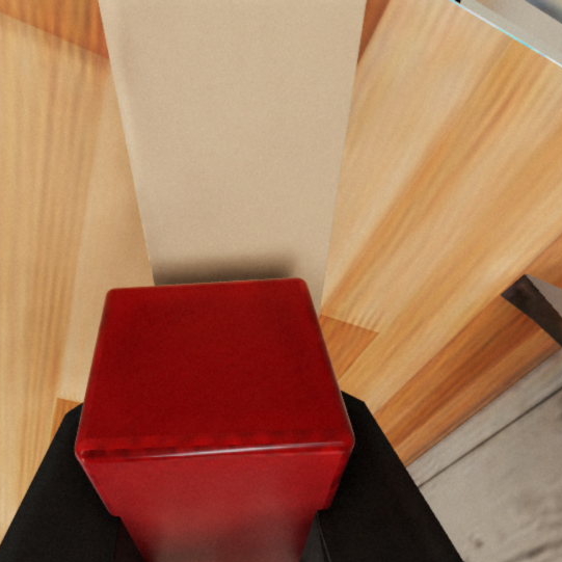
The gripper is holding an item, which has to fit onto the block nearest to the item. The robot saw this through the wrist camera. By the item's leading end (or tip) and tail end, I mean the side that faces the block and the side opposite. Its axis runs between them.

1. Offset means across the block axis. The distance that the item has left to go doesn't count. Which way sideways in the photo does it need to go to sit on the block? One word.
right
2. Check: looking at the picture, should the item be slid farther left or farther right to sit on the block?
Farther right
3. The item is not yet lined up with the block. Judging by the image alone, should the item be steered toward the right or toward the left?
Toward the right
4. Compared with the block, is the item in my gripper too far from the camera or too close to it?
It's too far from the camera.
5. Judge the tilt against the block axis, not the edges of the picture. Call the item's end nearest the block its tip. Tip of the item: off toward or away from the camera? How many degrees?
Toward, 3°
